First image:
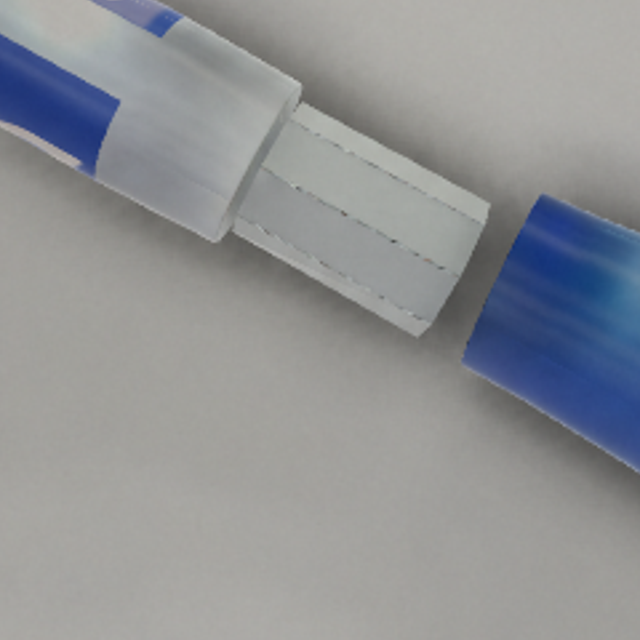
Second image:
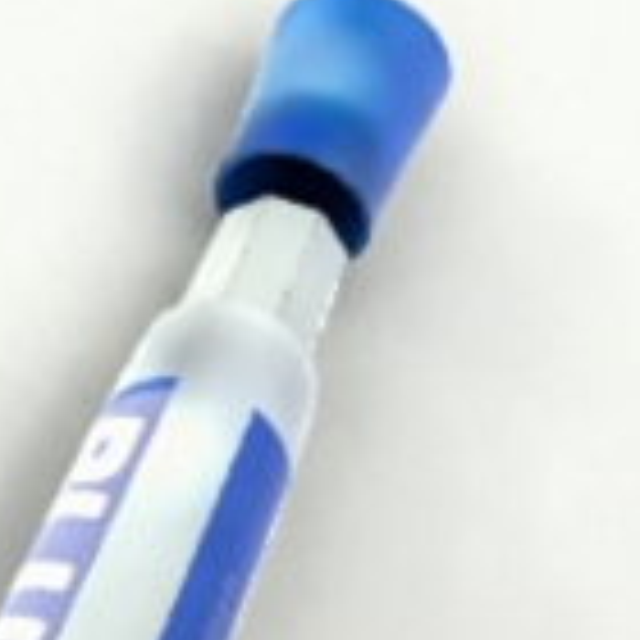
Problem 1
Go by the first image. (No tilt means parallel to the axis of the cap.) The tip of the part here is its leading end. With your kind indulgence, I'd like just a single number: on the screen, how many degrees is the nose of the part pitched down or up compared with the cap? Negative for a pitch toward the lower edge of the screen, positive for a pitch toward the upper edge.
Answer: -2.3°
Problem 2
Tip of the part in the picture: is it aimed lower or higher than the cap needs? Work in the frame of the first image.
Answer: lower
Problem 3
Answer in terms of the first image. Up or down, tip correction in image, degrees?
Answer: Up 2.3°
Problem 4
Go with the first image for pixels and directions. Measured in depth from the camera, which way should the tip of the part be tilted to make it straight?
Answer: Toward the camera
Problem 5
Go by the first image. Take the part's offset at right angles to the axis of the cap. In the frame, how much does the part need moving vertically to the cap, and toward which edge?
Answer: 1 mm, toward the top edge
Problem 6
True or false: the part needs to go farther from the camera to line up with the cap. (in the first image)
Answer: False
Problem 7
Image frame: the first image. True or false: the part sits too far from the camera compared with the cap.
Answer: True
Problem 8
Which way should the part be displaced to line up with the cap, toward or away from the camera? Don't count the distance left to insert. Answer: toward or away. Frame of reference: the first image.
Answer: toward
